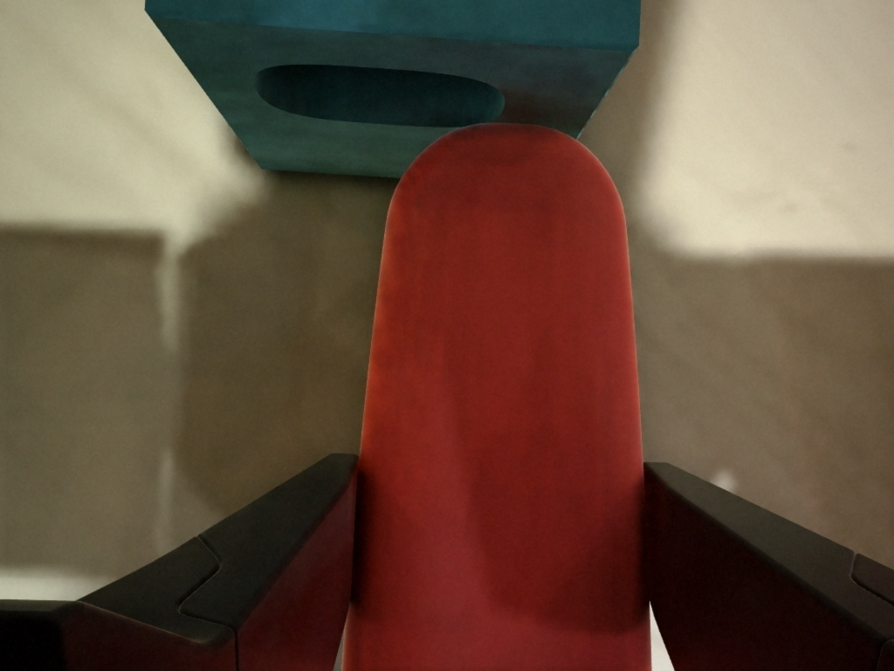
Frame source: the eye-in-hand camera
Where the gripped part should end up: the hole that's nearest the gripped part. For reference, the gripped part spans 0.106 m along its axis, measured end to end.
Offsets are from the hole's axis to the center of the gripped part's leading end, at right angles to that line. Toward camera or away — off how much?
2 mm away from the camera.
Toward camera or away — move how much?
2 mm toward the camera.
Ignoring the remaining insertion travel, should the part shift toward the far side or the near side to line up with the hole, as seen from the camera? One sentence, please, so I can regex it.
It should shift toward the near side.
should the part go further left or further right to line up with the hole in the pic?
further left
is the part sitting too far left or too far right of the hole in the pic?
too far right
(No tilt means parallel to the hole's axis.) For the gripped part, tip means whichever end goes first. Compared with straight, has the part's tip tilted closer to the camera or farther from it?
Farther from the camera.
